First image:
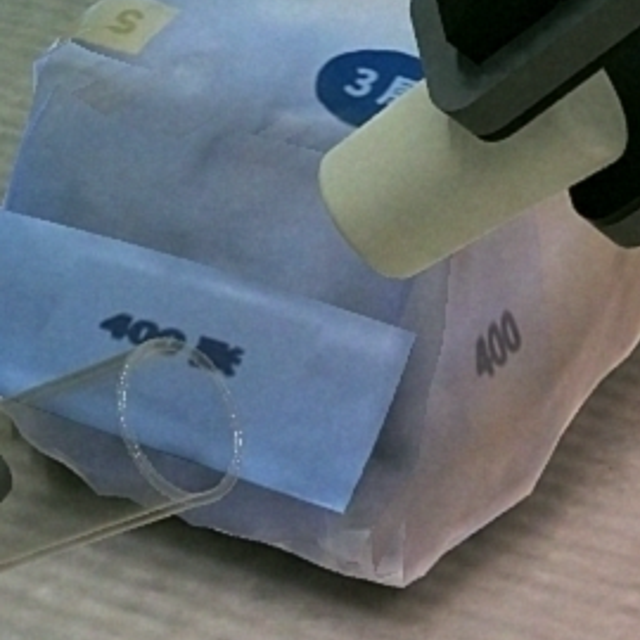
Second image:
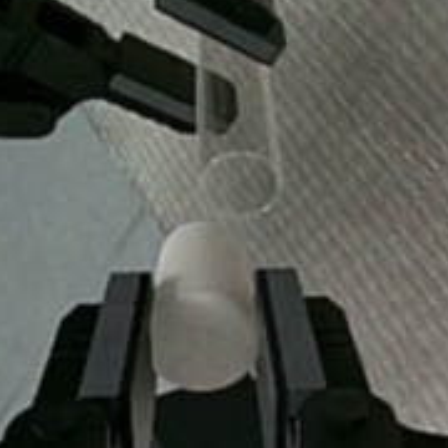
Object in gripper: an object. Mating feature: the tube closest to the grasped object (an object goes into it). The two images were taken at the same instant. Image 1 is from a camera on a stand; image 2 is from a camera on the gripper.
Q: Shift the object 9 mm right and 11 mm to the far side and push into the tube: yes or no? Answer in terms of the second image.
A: No. Swing the object's back end 14 deg to the far side, pivoting on its leading end. Then make that move, and guide it straight in.
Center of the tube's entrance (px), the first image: x=185, y=419
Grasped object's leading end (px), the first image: x=364, y=218
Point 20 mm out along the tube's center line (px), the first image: x=313, y=372
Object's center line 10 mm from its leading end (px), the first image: x=433, y=172
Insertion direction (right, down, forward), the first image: [-0.83, 0.25, 0.50]
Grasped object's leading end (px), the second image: x=202, y=255
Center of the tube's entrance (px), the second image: x=240, y=187
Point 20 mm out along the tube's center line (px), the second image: x=244, y=244
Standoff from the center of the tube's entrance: 34 mm
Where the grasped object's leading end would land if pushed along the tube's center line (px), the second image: x=201, y=151
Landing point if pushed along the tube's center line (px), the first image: x=140, y=308
